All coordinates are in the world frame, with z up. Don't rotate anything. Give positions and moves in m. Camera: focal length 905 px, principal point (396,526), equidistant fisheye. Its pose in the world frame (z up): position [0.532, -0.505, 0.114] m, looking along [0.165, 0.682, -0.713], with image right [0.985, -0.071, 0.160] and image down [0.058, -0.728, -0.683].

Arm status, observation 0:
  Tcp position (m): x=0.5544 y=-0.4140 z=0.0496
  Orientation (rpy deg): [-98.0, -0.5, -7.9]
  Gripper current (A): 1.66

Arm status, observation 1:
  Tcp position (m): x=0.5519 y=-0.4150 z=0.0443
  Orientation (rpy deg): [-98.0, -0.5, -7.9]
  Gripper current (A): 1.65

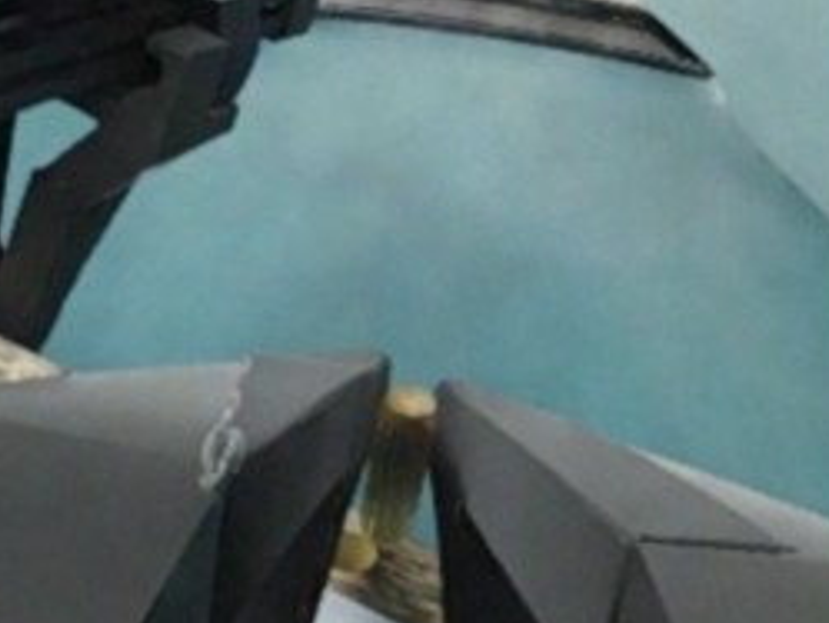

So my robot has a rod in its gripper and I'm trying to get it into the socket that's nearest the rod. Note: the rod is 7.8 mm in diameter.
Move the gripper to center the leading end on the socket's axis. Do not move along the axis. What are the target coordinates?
x=0.5471 y=-0.4157 z=0.0443

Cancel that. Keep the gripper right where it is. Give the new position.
x=0.5519 y=-0.4150 z=0.0443
